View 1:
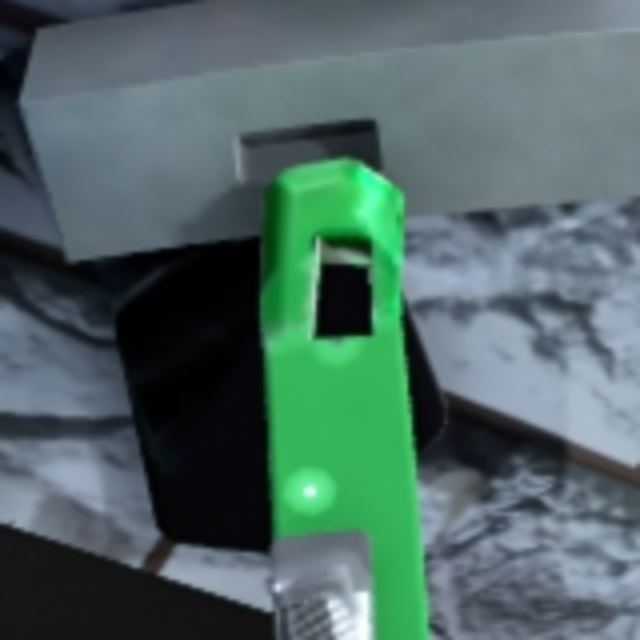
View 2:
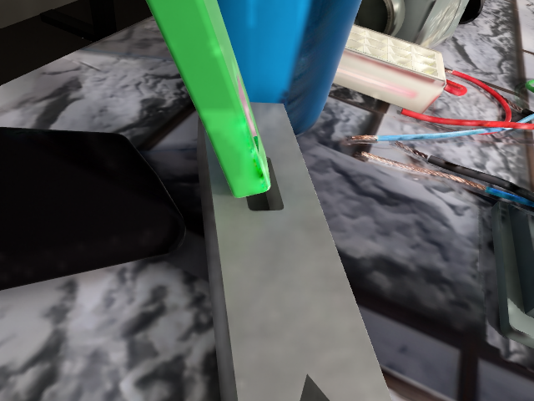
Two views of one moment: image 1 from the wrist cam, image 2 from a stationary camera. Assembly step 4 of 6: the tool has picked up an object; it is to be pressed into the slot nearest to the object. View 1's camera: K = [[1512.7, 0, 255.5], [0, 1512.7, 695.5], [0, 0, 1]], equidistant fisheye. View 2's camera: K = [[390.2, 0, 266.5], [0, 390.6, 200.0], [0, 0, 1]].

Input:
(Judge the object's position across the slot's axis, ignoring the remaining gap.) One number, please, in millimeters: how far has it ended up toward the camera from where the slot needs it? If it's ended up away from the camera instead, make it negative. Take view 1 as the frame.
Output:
-2.5 mm
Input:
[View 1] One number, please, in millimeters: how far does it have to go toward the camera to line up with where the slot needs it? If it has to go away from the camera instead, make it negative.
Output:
+2.5 mm
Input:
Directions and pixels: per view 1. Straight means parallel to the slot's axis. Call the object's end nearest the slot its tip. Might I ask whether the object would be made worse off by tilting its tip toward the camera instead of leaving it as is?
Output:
Yes
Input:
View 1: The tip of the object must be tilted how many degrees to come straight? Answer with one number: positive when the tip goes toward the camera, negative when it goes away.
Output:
-23°
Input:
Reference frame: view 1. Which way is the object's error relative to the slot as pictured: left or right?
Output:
Right
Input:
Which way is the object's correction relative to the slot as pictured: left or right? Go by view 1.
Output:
Left
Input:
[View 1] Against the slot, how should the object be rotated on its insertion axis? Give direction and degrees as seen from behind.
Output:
Anticlockwise 6°
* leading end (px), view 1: (328, 171)
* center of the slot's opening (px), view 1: (307, 153)
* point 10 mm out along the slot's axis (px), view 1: (309, 182)
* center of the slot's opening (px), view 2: (260, 181)
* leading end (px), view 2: (255, 183)
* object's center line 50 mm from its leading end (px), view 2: (201, 41)
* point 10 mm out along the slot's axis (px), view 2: (264, 159)
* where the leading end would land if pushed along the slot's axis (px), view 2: (253, 188)
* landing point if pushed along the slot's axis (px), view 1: (327, 163)
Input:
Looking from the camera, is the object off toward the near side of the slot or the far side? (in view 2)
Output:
Near side
